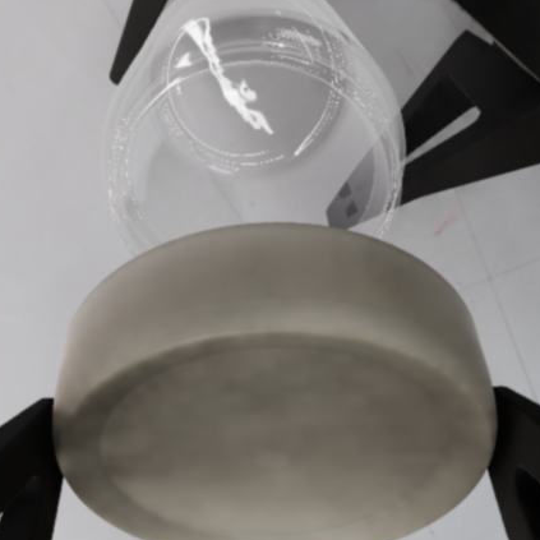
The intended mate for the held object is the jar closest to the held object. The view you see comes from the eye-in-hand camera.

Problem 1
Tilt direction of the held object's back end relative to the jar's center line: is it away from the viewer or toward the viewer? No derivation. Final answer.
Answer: Away
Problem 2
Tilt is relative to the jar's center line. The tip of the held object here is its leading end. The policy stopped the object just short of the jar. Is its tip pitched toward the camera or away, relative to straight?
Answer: Its tip is pitched toward the camera.
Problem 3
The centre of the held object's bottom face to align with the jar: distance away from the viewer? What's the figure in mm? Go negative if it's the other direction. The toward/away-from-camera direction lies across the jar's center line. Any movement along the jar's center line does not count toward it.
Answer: -20.4
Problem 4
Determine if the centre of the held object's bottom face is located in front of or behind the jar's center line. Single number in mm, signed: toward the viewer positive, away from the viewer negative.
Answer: -20.4
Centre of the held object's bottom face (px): [267, 384]
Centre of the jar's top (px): [253, 204]
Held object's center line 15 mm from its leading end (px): [271, 449]
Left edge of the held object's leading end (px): [69, 391]
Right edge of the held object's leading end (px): [474, 376]
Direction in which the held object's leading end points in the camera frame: [0.01, -0.65, 0.76]
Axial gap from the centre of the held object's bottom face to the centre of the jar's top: 41.7 mm
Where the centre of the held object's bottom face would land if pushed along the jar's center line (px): [261, 271]
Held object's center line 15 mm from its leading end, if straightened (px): [271, 442]
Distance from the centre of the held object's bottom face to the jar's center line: 20.5 mm
